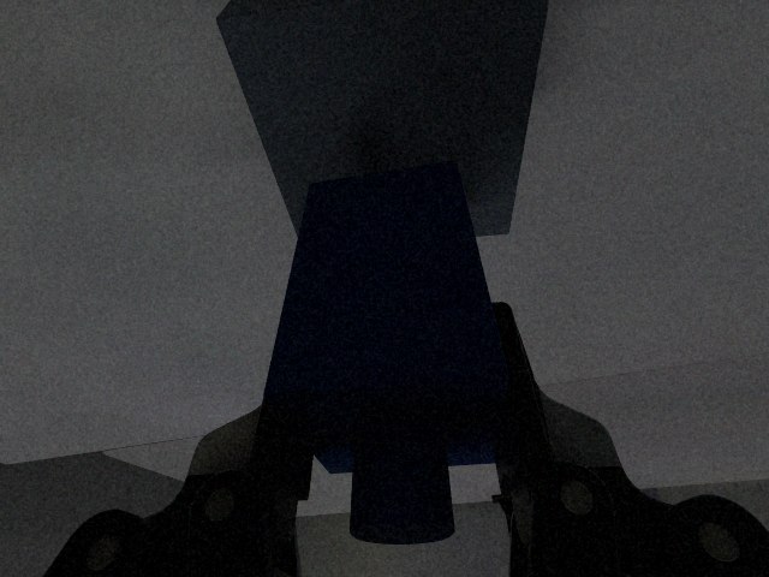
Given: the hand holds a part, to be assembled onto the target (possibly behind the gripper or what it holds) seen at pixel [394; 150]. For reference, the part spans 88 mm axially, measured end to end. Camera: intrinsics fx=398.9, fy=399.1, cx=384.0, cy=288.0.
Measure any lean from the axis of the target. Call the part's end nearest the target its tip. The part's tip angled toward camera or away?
away
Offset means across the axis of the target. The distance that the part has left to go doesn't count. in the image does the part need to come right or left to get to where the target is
right
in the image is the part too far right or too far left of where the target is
too far left
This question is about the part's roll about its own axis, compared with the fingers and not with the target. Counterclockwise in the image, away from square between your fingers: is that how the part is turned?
Yes
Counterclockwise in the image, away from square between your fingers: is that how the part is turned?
Yes
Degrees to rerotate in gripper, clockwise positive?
+5.1°
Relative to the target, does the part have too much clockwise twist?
No.
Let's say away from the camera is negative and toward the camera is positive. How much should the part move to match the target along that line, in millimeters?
+14.0 mm
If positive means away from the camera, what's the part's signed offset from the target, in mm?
+14.0 mm
